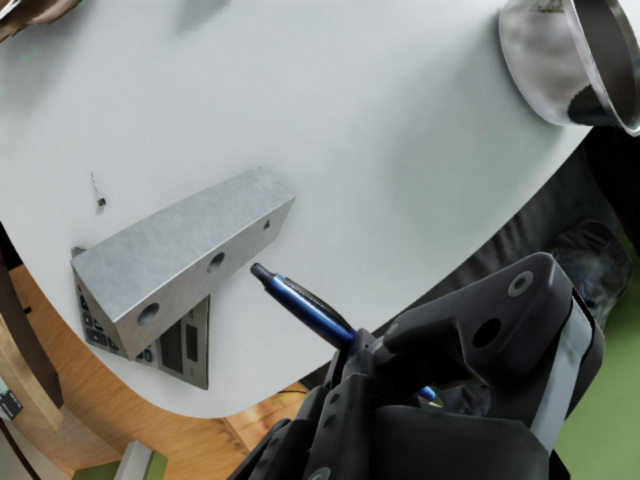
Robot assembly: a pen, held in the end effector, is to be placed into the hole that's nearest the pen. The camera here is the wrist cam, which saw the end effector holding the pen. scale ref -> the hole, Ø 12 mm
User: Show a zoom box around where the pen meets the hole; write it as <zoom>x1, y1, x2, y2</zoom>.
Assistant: <zoom>200, 200, 340, 340</zoom>
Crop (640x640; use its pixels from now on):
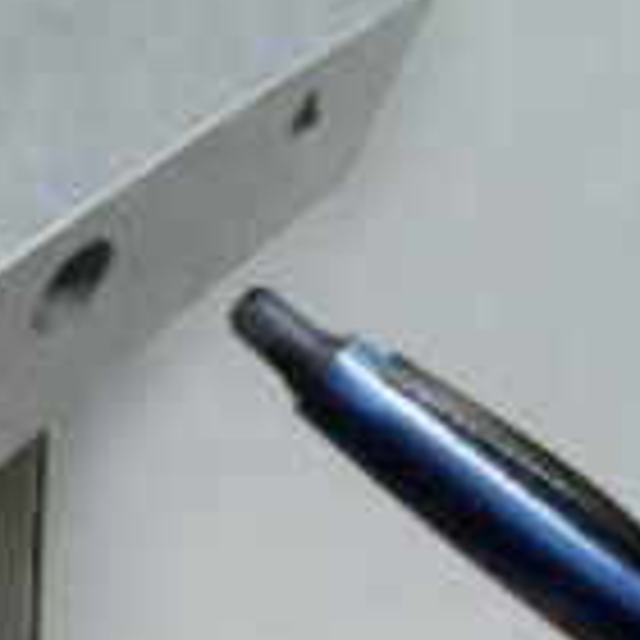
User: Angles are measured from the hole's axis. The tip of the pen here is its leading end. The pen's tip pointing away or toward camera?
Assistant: toward
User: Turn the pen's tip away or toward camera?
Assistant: away
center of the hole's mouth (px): x=72, y=286
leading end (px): x=237, y=299
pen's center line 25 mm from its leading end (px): x=430, y=456
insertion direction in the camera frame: [-0.80, -0.59, 0.11]
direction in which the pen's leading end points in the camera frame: [-0.76, -0.64, -0.11]
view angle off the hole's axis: 69.8°
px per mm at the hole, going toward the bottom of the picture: 10.0
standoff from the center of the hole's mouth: 13.2 mm
